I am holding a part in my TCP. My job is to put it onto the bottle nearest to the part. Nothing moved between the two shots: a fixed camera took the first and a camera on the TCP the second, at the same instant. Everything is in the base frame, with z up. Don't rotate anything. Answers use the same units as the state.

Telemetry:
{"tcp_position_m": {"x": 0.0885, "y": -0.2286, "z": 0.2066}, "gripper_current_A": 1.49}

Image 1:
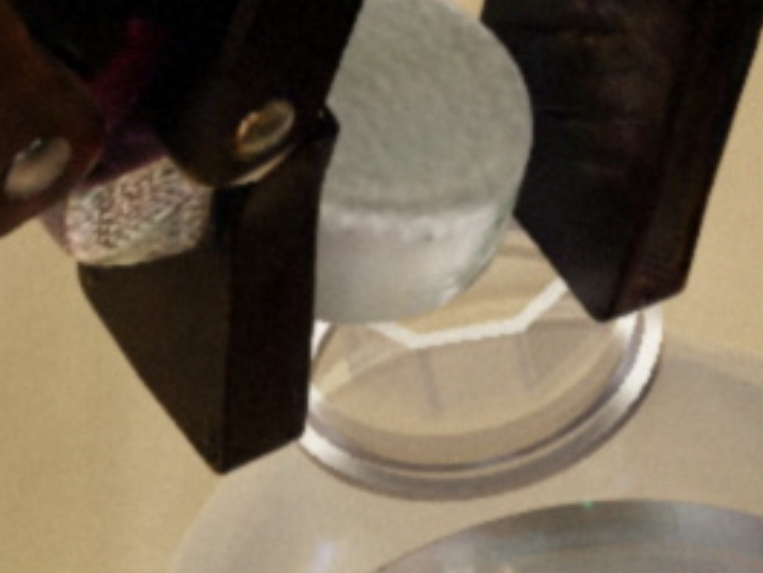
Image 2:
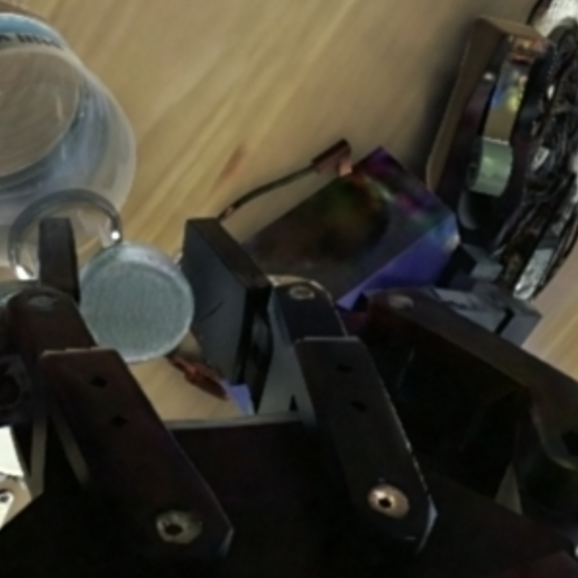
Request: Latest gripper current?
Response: 1.49 A
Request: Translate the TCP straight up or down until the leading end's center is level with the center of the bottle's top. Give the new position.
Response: {"x": 0.0885, "y": -0.2286, "z": 0.1947}
